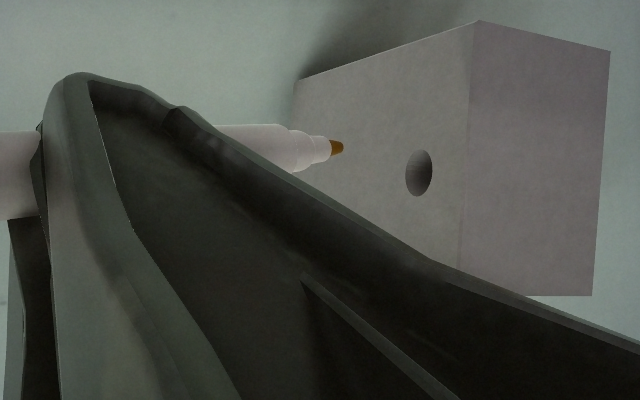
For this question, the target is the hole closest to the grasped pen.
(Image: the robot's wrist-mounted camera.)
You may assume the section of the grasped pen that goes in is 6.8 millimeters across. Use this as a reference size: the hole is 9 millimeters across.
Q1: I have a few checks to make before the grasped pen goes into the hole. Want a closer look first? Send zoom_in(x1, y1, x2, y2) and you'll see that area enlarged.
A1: zoom_in(190, 0, 520, 330)
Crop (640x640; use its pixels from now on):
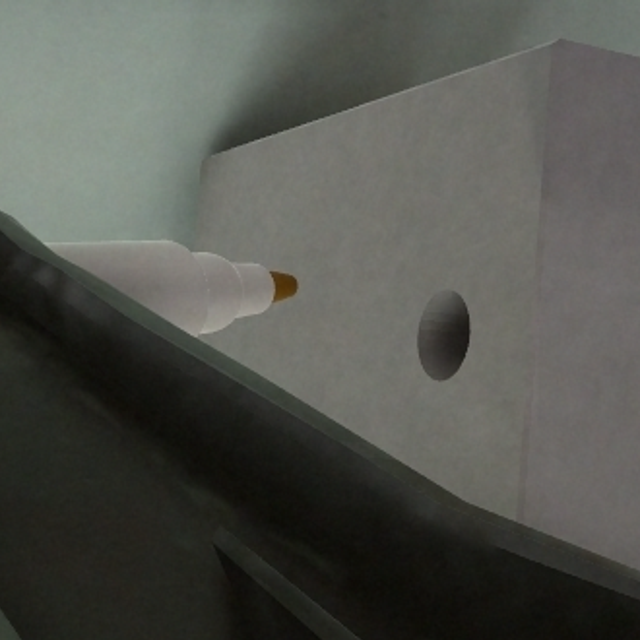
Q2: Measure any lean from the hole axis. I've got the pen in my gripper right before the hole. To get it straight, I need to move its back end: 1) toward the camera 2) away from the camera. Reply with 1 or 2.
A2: 2
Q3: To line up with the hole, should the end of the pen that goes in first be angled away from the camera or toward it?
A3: toward
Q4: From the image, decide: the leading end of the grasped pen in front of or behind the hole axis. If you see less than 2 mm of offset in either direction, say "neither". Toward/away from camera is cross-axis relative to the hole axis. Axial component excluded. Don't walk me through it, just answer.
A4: neither
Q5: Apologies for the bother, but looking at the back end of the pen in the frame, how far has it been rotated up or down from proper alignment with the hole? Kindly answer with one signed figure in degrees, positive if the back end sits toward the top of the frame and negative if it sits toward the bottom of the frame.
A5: -7°
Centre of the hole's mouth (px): (443, 335)
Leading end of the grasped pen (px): (290, 285)
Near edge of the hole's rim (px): (469, 338)
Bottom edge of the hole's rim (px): (437, 381)
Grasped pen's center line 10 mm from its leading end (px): (222, 291)
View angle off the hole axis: 56 degrees
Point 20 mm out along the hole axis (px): (258, 316)
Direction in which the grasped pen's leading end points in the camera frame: [0.60, -0.11, 0.79]
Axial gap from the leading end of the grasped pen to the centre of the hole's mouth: 16.8 mm
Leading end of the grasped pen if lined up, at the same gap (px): (289, 319)
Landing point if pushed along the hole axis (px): (442, 303)
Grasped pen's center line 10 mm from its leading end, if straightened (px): (189, 274)
